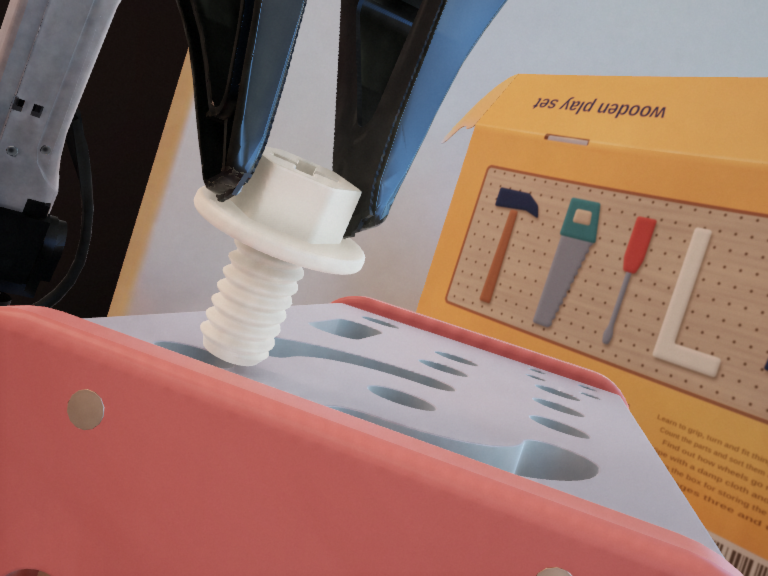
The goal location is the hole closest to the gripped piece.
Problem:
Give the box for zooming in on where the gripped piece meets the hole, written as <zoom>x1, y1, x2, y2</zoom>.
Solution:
<zoom>70, 80, 460, 470</zoom>
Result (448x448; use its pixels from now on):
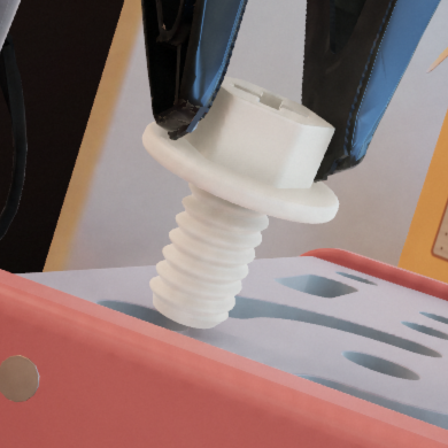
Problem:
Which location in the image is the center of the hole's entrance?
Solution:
(143, 315)
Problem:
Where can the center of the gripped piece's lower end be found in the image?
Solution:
(186, 311)
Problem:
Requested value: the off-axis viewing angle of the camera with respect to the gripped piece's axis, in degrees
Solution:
68°
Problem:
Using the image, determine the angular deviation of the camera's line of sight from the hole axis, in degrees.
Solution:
78°
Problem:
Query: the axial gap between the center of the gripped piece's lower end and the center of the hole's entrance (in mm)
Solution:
3 mm
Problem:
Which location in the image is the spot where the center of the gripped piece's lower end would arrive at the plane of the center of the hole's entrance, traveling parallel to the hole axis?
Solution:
(182, 326)
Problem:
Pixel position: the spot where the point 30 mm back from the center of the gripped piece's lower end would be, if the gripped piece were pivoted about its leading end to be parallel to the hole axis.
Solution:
(240, 139)
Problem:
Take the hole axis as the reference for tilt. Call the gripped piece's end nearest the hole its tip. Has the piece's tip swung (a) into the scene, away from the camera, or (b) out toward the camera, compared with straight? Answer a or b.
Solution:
a
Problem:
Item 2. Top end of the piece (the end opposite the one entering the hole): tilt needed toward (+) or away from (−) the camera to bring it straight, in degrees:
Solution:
-11°
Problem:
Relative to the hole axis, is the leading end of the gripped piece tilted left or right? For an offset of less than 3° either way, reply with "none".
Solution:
Left
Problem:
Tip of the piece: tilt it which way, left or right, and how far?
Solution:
4° to the right
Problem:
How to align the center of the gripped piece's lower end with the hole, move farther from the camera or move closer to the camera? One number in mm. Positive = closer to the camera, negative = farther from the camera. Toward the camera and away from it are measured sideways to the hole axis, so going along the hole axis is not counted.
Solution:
0
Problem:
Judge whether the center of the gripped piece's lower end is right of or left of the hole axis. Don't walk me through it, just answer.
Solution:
Right
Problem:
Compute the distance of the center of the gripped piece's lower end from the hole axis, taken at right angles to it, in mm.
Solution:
7 mm
